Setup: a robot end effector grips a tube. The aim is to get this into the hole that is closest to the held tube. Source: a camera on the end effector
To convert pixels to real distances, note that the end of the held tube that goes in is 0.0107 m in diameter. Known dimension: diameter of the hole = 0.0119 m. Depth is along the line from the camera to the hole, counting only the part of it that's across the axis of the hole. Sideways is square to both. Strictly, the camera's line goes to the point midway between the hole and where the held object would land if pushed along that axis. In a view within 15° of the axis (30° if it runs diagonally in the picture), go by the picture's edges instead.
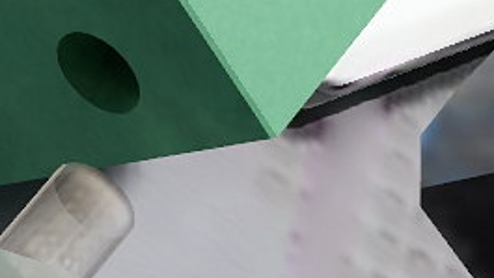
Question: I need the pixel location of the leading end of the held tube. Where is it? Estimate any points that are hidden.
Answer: (94, 200)
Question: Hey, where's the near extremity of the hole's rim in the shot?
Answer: (117, 50)
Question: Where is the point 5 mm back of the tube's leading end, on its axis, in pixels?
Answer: (69, 229)
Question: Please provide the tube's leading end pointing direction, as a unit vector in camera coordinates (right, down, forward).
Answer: [0.51, -0.53, 0.67]
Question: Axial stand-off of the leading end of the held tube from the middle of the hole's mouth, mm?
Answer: 13.4 mm
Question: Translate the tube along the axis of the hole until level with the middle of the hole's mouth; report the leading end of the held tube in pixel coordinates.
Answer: (159, 126)
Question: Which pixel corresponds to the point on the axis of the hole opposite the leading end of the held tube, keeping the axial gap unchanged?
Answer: (29, 144)
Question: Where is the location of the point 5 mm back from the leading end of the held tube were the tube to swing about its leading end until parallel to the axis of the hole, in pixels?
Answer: (68, 230)
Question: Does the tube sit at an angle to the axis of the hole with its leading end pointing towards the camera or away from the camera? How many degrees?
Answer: 4 degrees away
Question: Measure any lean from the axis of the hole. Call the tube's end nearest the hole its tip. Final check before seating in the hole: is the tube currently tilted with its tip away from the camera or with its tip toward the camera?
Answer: It is tilted with its tip 4° away from the camera.
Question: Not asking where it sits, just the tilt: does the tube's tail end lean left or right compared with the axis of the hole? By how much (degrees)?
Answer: 1 degree right
